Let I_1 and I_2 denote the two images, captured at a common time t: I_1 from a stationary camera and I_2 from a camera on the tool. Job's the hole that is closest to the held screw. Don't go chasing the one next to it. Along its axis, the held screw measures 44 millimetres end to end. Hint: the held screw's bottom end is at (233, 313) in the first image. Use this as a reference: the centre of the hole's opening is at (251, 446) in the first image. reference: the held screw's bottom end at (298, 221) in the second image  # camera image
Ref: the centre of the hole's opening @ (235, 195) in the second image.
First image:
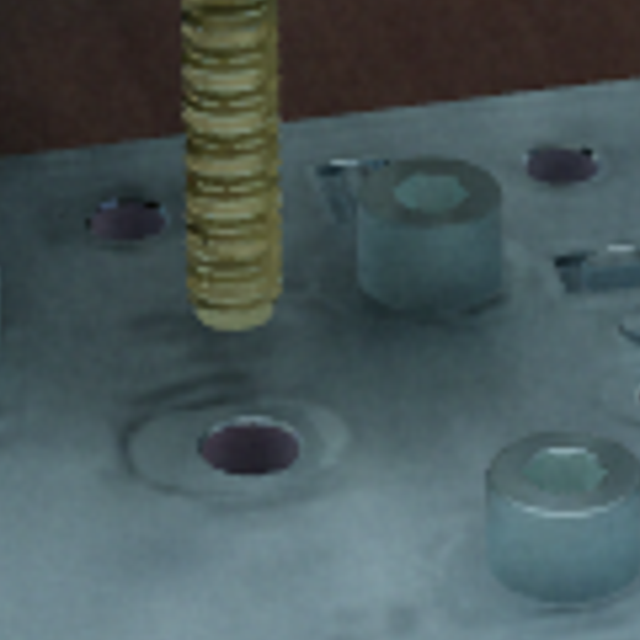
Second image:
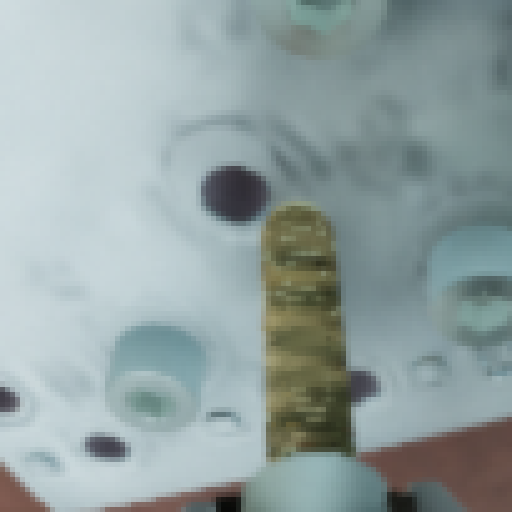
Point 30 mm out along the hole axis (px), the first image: (243, 130)
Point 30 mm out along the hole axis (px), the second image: (200, 398)
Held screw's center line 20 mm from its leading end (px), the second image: (307, 359)
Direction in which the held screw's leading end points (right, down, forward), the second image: [-0.06, -0.63, 0.78]
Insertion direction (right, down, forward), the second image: [0.05, -0.64, 0.77]
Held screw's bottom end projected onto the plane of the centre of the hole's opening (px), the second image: (303, 176)
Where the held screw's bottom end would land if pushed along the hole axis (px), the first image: (235, 391)
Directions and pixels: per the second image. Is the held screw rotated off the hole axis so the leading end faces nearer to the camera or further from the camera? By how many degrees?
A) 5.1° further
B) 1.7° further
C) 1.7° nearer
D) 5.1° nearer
B
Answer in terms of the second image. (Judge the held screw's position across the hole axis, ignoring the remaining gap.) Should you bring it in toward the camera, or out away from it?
Out away from it
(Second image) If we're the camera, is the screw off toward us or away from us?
toward us
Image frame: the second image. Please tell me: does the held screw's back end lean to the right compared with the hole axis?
Yes
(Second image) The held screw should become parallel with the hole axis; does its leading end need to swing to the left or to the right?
Right
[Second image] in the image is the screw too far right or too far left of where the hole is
too far right
